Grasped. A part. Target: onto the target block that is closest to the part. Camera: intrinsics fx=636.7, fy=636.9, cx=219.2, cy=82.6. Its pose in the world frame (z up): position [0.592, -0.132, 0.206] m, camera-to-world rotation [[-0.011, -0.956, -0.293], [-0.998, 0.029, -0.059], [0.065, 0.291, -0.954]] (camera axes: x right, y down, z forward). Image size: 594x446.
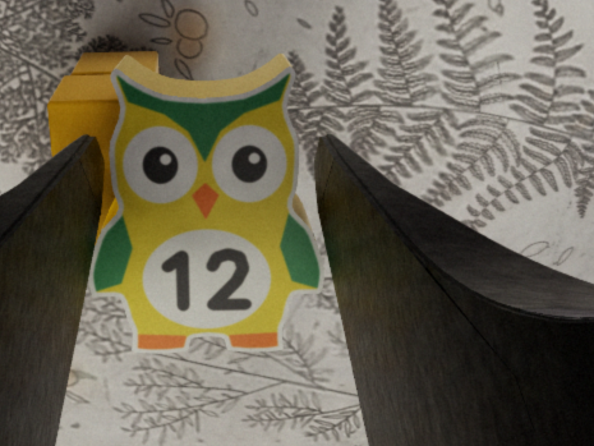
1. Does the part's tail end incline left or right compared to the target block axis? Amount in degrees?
3.7° left

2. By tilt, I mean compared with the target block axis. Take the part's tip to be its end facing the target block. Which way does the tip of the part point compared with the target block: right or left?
Right

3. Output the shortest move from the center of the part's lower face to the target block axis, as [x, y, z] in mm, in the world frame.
[-2.9, 26.9, 0.0]

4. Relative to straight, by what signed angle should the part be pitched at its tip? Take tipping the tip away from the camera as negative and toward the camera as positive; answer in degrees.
+4.8°

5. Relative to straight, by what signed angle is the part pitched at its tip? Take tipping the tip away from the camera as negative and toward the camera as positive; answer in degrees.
-4.8°

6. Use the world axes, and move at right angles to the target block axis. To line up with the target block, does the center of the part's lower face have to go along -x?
yes

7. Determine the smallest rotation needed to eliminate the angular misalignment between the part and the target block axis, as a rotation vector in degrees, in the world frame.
[3, -5, 0]

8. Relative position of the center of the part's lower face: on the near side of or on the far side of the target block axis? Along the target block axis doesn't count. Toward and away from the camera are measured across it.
near side

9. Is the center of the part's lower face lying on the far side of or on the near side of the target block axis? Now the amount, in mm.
5.7 mm to the near side

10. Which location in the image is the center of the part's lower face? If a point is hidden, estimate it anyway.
(206, 187)

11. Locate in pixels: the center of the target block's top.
(104, 189)

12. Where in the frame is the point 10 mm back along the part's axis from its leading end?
(205, 202)

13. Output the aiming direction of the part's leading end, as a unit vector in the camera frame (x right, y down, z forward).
[-0.01, -0.21, 0.98]

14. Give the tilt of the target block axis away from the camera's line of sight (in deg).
27.0

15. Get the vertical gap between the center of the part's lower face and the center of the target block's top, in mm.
7.1

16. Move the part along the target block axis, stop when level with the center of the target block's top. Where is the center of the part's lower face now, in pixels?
(205, 175)

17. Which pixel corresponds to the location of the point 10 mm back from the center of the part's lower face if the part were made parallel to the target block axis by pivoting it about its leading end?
(208, 206)
